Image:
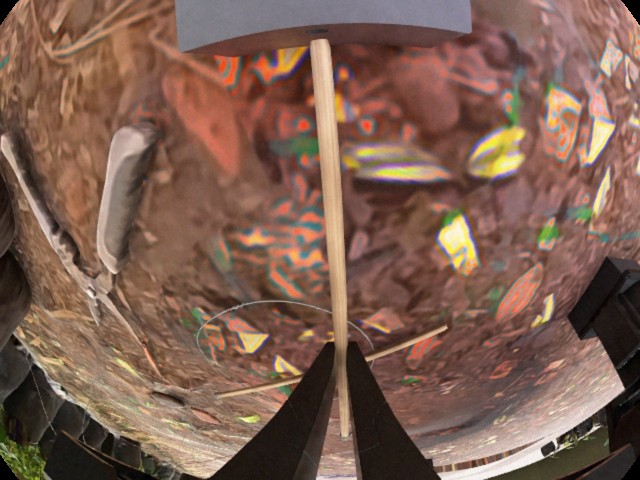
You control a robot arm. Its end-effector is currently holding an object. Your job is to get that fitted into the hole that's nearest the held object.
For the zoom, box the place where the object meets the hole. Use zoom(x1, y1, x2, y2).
zoom(260, 20, 380, 140)
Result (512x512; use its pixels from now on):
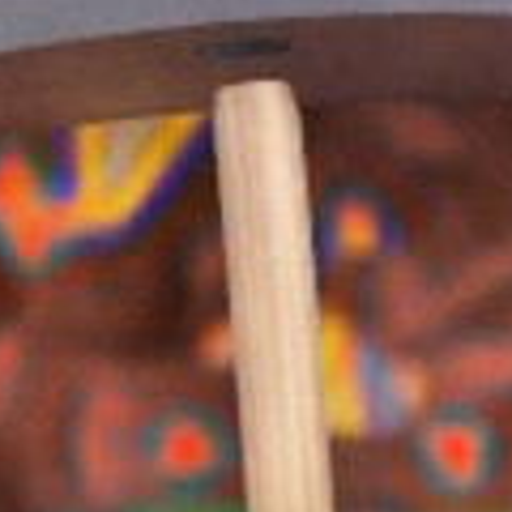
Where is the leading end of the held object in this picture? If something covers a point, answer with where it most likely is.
(254, 90)
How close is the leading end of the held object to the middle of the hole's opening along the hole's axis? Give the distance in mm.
3 mm
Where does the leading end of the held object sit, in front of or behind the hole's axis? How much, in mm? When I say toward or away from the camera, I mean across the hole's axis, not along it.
2 mm in front
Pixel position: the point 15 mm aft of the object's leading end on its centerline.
(275, 317)
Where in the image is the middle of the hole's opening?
(242, 49)
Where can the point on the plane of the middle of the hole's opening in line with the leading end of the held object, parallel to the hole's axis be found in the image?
(251, 44)
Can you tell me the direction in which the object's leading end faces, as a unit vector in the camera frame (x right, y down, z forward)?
[-0.08, -0.89, -0.44]
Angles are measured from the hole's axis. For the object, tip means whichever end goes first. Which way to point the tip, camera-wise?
Toward the camera.
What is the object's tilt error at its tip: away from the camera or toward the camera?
The tip is off by 7.0° away from the camera.
